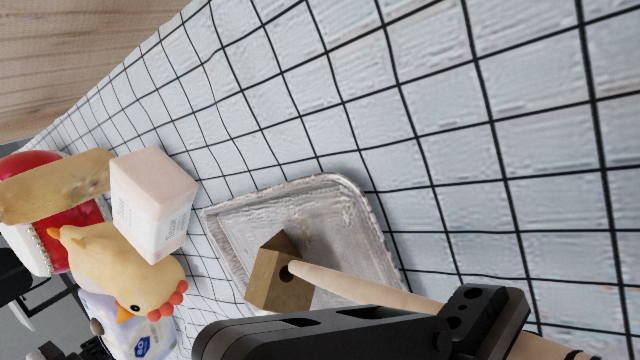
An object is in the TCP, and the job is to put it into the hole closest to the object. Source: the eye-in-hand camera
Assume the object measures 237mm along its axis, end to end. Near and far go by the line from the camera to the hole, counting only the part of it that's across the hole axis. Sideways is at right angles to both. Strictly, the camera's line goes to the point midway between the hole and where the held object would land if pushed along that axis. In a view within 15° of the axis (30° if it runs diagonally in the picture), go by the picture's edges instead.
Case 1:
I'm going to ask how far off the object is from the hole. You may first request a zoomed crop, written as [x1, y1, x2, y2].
[260, 210, 360, 310]
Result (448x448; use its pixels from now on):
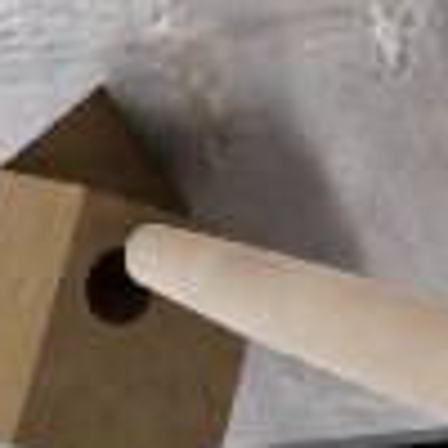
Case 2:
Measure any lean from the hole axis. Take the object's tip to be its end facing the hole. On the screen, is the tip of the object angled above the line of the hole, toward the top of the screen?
Yes
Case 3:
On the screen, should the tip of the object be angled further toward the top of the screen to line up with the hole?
No
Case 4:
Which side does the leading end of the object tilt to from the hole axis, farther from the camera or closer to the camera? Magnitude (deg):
6.3° farther
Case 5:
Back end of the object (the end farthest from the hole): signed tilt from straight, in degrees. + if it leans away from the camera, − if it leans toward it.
-6.3°
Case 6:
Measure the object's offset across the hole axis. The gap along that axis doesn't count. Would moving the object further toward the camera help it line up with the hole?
No
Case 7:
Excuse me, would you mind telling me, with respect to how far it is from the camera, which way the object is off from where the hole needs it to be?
Too near the camera
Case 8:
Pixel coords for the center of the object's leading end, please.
(151, 253)
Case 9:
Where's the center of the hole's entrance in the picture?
(120, 285)
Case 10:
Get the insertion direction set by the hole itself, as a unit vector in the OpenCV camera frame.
[-0.54, 0.09, 0.84]
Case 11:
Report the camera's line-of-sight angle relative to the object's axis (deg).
23.4
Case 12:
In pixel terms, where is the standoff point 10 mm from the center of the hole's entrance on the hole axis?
(144, 292)
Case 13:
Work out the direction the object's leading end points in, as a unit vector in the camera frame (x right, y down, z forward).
[-0.44, 0.09, 0.89]
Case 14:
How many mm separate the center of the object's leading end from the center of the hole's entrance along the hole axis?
14.0 mm
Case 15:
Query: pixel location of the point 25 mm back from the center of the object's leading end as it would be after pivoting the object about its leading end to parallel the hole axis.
(219, 271)
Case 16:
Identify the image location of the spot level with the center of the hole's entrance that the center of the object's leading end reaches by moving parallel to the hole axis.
(117, 244)
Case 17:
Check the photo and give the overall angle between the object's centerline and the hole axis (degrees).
6.7
